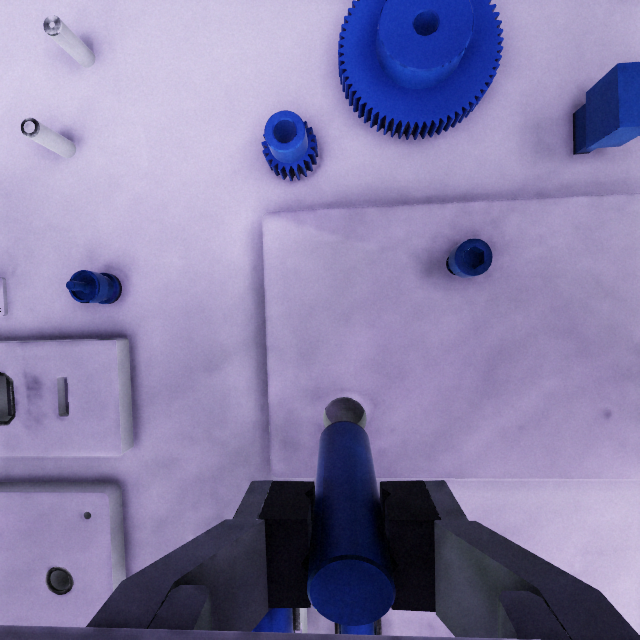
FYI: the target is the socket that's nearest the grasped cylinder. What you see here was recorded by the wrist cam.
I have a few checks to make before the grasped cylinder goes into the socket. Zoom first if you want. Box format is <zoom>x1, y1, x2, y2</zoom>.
<zoom>200, 370, 470, 640</zoom>
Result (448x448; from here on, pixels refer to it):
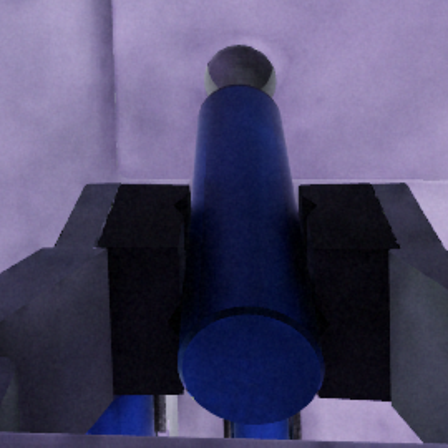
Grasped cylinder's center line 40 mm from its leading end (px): [246, 299]
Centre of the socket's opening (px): [240, 80]
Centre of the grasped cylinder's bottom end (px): [239, 121]
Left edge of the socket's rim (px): [204, 80]
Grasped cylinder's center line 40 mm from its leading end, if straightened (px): [239, 245]
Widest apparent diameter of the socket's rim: 72 px
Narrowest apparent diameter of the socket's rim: 70 px
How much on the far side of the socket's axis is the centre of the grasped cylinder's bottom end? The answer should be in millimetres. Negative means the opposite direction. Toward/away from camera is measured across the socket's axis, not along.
0
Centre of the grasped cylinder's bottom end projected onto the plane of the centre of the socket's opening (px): [239, 78]
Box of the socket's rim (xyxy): [204, 45, 276, 115]
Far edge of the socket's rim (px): [240, 116]
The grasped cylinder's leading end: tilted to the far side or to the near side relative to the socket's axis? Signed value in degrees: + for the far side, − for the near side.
-10.3
